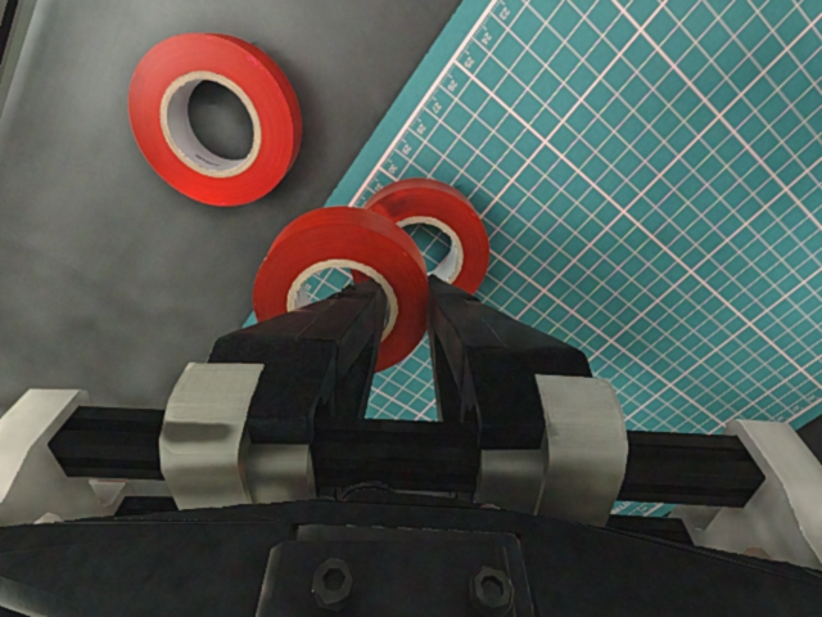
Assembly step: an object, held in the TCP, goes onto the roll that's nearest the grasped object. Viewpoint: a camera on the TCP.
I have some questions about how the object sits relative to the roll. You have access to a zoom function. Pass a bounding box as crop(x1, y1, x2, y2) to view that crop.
crop(100, 30, 610, 540)
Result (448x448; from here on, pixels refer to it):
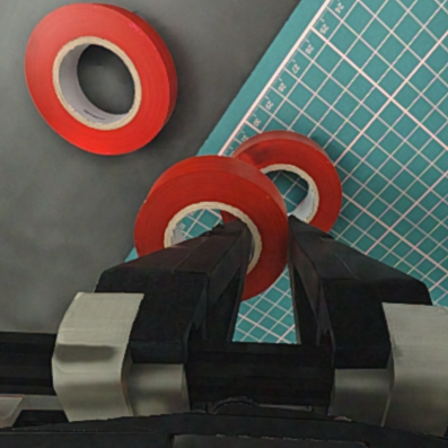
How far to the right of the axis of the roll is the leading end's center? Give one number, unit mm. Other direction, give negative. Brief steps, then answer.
Leading end at [217, 223], roll at [279, 201]
Gap along the axis ≈ 27.1 mm
Pushed straight on, it lands at [223, 197]
Its miss has a component of 56.8 px left
Scale that way ≈ 2.08 px/mm
Offset = 56.8 / 2.08 = 27.3 mm
Answer: -27.3
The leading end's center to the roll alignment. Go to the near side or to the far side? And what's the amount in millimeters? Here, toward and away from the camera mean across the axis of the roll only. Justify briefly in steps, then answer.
Leading end at [217, 223], roll at [279, 201]
Gap along the axis ≈ 27.1 mm
Pushed straight on, it lands at [223, 197]
Its miss has a component of 0.6 px to the near side
Scale that way ≈ 1.91 px/mm
Offset = 0.6 / 1.91 = 0.3 mm
Answer: 0.3 mm to the far side
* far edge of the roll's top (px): [274, 255]
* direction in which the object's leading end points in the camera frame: [-0.03, -0.51, 0.86]
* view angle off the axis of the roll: 24 degrees
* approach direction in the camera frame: [-0.02, -0.50, 0.87]
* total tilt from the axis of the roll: 1 degree
